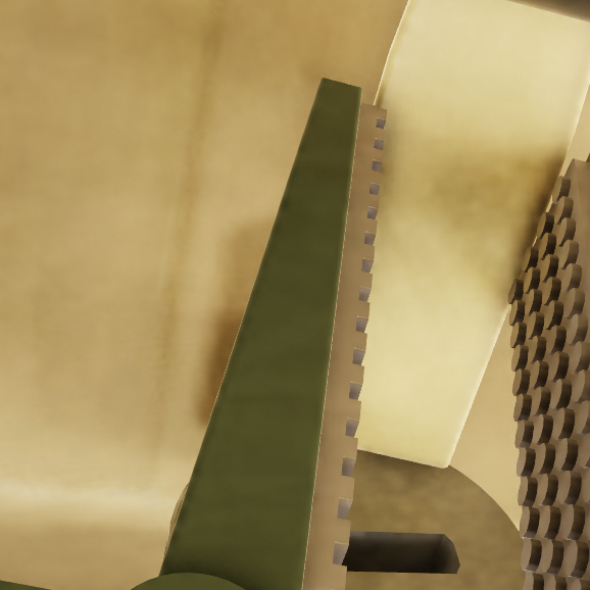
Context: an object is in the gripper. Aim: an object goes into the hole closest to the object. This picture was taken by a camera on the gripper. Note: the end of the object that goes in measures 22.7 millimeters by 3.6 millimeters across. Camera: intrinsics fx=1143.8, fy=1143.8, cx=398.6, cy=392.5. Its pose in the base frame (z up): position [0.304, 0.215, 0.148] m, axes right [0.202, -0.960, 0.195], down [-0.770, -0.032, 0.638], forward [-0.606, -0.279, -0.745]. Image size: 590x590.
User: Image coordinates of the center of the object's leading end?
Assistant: (369, 447)
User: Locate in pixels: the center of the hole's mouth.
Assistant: (361, 551)
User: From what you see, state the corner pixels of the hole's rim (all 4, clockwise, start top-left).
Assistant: (257, 527), (450, 534), (463, 574), (262, 569)
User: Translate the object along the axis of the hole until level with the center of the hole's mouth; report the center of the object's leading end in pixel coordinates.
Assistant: (365, 459)
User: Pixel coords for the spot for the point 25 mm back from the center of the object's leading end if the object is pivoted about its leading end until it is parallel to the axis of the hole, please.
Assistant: (415, 300)
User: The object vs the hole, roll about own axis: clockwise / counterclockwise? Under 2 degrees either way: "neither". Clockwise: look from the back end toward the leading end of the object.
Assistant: Clockwise
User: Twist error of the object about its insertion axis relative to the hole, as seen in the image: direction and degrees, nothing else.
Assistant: clockwise 13°
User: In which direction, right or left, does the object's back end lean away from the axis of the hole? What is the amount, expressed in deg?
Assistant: 0 degrees
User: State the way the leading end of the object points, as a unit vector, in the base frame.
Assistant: [-1.00, 0.07, 0.04]
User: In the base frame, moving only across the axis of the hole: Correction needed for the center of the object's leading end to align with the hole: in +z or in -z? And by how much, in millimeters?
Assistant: 17 mm +z
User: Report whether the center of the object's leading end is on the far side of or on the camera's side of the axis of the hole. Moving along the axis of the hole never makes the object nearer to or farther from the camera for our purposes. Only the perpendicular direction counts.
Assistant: Far side
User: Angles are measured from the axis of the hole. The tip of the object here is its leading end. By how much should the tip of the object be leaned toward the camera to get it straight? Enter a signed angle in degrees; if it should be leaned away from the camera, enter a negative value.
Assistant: -3°
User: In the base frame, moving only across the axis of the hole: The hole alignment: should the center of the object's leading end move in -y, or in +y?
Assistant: +y
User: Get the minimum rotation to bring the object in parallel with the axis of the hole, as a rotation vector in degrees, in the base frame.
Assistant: [0, -2, 1]
